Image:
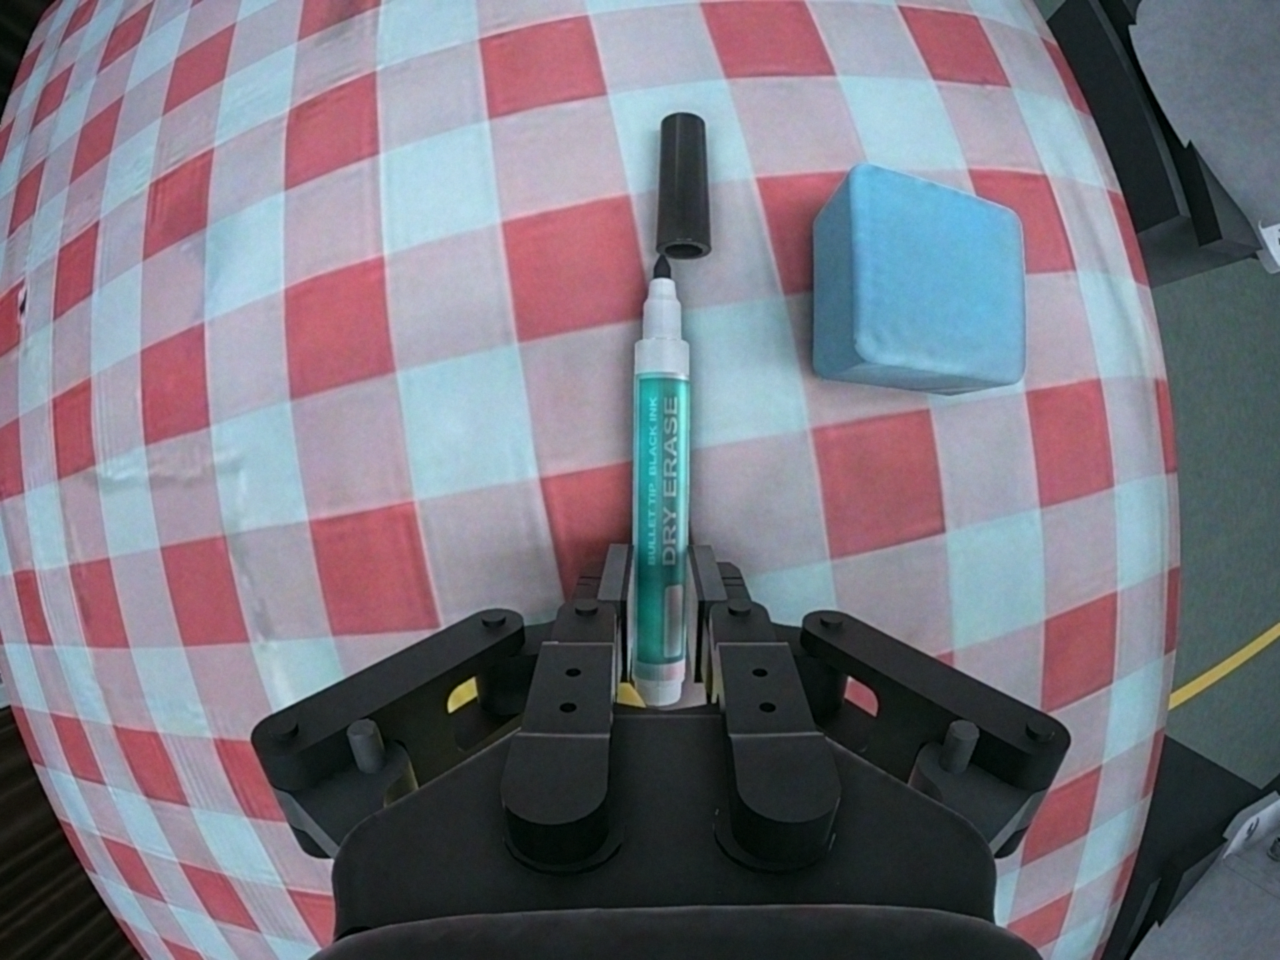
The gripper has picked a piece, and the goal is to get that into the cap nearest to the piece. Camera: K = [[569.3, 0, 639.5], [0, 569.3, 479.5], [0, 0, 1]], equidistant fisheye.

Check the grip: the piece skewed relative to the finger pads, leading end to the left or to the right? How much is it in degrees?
0 degrees
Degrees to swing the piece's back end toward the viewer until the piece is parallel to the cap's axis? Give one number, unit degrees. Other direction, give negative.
-1
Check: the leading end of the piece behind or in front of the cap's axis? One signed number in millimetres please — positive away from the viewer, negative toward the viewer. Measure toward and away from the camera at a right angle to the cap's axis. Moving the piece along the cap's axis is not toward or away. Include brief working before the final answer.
Leading end at [662, 255], cap at [683, 250]
Gap along the axis ≈ 1.4 mm
Pushed straight in, it lands at [662, 250]
Its miss has a component of 0.1 px away from the viewer
Scale that way ≈ 1.2 px/mm
Offset = 0.1 / 1.2 = 0.1 mm
Answer: +0.1
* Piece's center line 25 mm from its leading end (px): [662, 338]
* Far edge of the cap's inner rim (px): [683, 257]
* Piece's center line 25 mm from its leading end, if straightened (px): [661, 339]
